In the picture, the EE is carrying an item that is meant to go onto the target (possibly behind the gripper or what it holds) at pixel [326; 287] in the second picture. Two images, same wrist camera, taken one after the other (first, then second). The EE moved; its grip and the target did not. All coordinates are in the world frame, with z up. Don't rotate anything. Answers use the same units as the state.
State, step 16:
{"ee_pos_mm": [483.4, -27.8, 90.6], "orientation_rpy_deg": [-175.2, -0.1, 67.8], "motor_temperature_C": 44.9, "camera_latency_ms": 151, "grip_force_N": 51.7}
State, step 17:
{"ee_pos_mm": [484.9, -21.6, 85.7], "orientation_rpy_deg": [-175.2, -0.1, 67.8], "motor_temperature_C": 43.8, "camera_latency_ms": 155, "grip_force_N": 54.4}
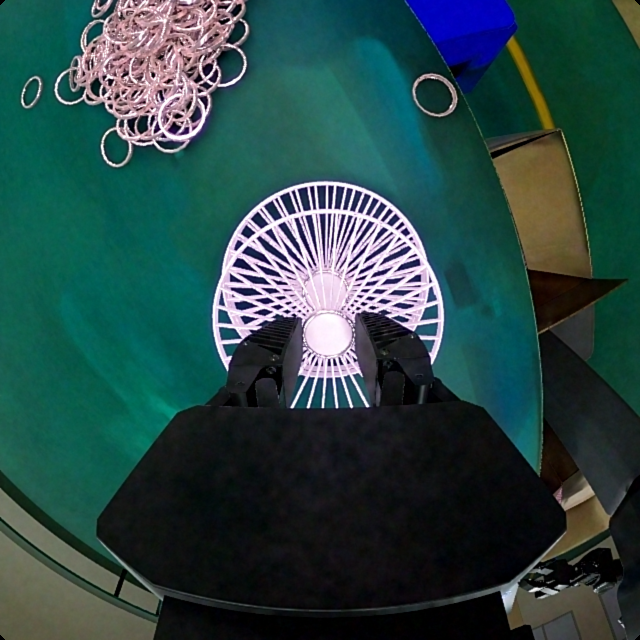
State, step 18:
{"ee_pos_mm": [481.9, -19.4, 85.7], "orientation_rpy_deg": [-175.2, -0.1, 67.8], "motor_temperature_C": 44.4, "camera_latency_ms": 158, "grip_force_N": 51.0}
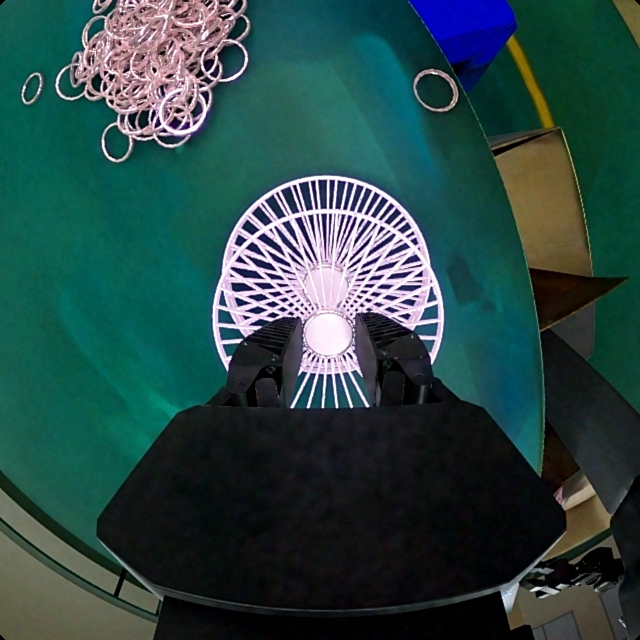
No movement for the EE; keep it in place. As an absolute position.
[481.9, -19.4, 85.7]
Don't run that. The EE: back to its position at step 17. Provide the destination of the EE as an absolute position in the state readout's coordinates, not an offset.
[484.9, -21.6, 85.7]
